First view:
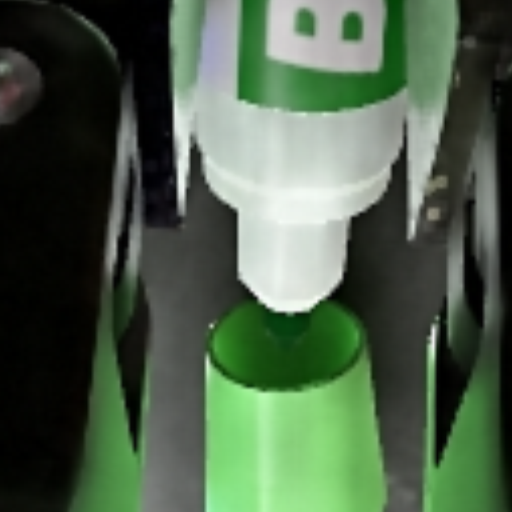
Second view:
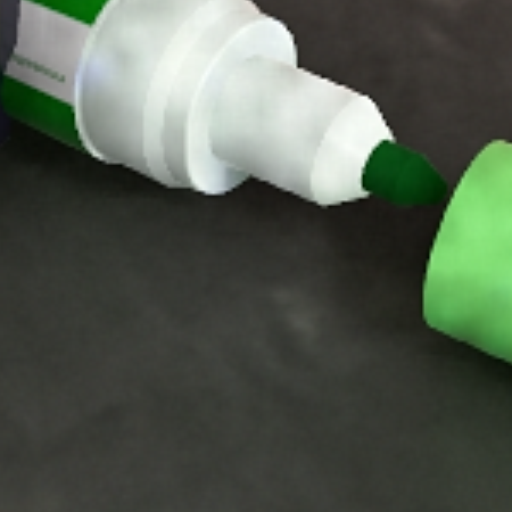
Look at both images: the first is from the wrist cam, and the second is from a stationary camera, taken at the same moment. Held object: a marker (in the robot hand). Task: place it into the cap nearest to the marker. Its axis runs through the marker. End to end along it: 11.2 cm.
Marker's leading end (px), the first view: (285,346)
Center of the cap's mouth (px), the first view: (285,340)
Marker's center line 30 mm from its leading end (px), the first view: (303,56)
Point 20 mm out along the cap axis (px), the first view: (273,160)
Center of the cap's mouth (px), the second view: (466,235)
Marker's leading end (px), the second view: (443,193)
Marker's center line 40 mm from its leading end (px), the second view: (62,32)
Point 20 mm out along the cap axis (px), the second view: (246,161)
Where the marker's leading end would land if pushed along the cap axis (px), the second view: (469,202)
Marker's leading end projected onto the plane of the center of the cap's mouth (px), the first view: (286,363)
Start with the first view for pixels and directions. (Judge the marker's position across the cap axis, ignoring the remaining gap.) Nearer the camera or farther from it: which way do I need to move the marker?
Farther from it.
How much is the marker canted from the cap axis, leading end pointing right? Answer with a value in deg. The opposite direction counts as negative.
-6
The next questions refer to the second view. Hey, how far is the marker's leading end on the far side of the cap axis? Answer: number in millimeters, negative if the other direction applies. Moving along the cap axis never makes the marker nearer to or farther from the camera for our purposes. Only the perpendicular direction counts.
-2.5
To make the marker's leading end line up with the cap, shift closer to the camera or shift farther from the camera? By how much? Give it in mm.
Farther, 2.5 mm
